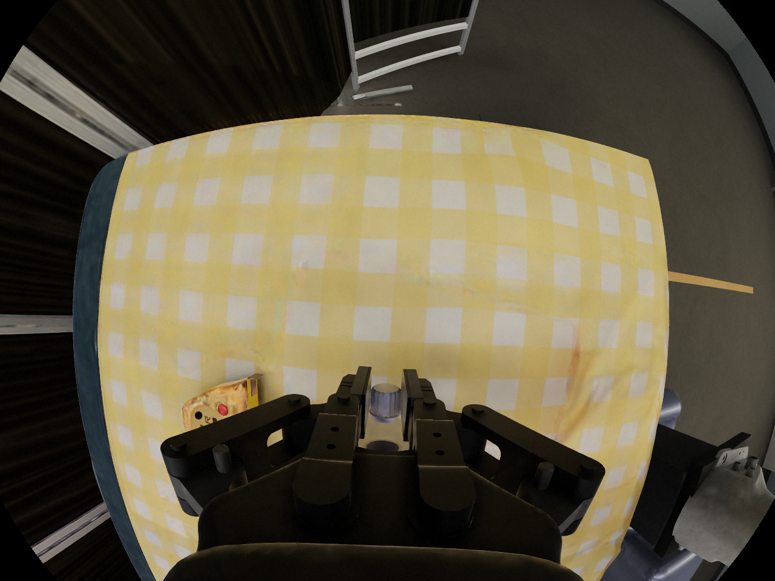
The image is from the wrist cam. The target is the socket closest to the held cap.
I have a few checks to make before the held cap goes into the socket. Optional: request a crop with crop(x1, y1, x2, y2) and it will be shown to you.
crop(320, 380, 430, 490)
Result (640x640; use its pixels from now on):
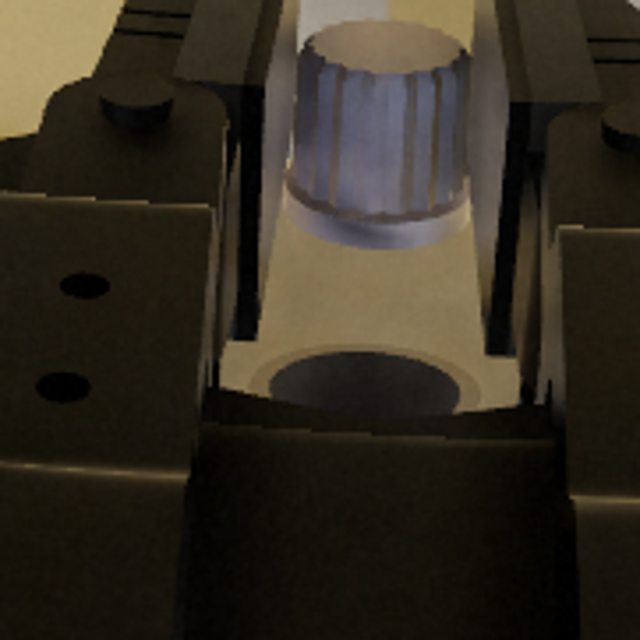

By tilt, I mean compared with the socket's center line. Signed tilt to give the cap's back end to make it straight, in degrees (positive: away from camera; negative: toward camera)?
+6.2°

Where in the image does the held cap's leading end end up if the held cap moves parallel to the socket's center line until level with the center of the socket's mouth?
(368, 392)

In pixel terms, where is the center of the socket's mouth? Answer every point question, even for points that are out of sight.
(365, 390)

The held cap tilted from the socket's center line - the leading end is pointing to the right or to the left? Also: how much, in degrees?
Left, 0.5 deg

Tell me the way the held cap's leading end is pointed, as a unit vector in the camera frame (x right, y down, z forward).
[-0.05, 1.00, 0.05]

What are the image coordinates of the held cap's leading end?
(376, 207)

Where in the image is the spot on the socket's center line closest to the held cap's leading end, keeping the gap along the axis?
(373, 205)

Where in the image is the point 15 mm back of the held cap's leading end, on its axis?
(385, 58)

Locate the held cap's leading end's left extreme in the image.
(283, 201)

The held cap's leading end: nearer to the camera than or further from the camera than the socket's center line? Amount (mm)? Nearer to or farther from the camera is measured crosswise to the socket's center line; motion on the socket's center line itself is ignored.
Nearer, 0.4 mm

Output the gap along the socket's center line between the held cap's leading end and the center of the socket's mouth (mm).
19.4 mm
